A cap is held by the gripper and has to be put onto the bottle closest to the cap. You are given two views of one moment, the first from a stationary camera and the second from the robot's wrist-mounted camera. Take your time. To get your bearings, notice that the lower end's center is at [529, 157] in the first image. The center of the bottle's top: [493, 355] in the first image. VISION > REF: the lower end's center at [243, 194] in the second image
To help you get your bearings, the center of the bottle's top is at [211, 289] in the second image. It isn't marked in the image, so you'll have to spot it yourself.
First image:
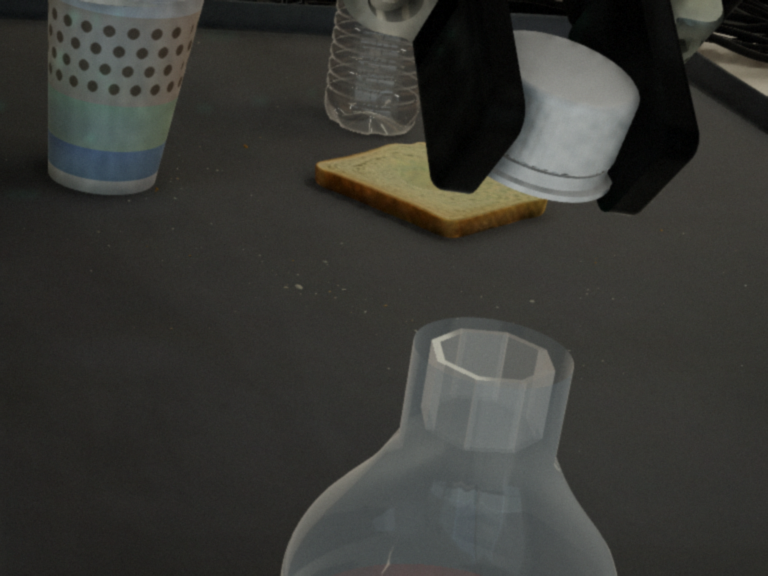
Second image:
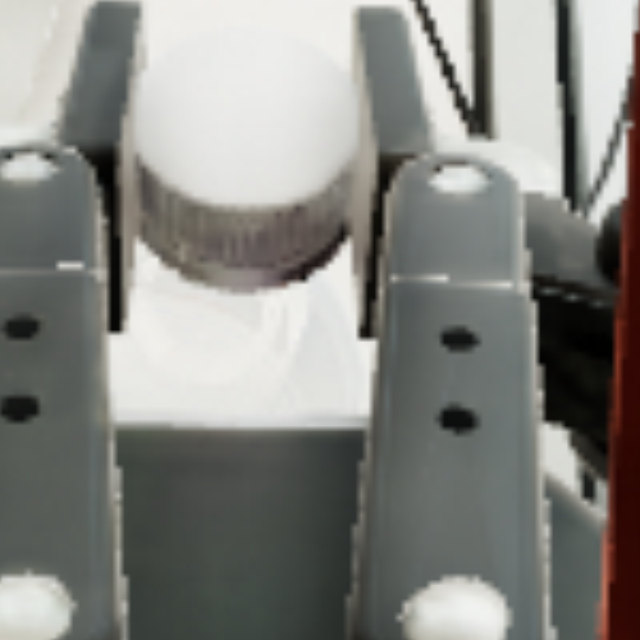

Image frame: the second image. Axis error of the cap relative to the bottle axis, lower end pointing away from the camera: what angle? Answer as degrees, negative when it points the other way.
-10
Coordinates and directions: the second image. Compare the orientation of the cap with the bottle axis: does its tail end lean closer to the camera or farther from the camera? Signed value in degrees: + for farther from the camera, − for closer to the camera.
10
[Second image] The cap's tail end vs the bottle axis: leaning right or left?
Left
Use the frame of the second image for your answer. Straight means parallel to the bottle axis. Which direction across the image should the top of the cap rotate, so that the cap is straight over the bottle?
Right
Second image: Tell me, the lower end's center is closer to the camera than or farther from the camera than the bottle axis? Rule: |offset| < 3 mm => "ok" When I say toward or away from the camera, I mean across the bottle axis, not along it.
ok
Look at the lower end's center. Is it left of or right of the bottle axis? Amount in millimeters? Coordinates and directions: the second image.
0.1 mm left
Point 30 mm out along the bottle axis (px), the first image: [522, 188]
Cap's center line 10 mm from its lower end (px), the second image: [245, 145]
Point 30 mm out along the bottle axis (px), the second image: [238, 212]
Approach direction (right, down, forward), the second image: [-0.17, 0.33, 0.93]
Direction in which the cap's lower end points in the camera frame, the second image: [-0.06, 0.52, 0.85]
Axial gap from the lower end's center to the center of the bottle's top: 35.4 mm
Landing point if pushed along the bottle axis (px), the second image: [211, 288]
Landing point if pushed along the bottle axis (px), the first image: [493, 355]
